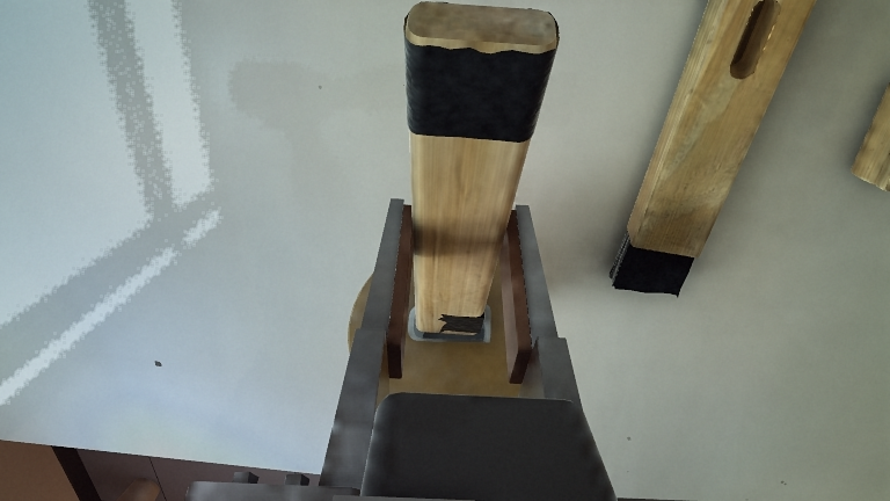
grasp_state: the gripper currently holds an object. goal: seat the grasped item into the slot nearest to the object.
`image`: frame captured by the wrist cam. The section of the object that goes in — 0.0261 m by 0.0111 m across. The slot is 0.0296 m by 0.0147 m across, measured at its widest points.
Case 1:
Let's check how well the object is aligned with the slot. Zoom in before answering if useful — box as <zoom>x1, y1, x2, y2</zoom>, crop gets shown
<zoom>340, 200, 530, 390</zoom>
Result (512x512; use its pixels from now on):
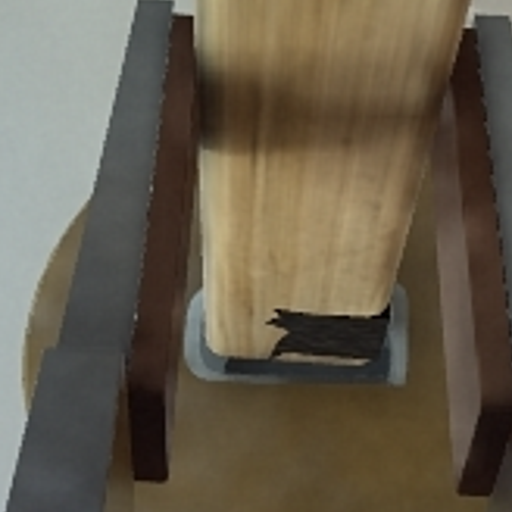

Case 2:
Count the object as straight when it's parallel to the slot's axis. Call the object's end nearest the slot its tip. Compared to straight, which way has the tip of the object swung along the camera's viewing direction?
Away from the camera
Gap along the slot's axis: 3.1 mm
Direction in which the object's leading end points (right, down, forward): [-0.04, 0.50, 0.87]
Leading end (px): (291, 332)

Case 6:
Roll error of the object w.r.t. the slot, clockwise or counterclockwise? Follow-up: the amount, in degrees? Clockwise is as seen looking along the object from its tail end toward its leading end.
0.0°

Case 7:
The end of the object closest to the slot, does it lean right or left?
It leans left.

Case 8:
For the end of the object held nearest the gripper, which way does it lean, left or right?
right

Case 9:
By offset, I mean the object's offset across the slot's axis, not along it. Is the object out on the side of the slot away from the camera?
No

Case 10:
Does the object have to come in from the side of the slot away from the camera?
No
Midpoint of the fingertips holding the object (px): (319, 70)
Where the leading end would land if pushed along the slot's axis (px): (293, 340)
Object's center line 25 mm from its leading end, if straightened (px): (273, 258)
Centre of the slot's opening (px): (295, 331)
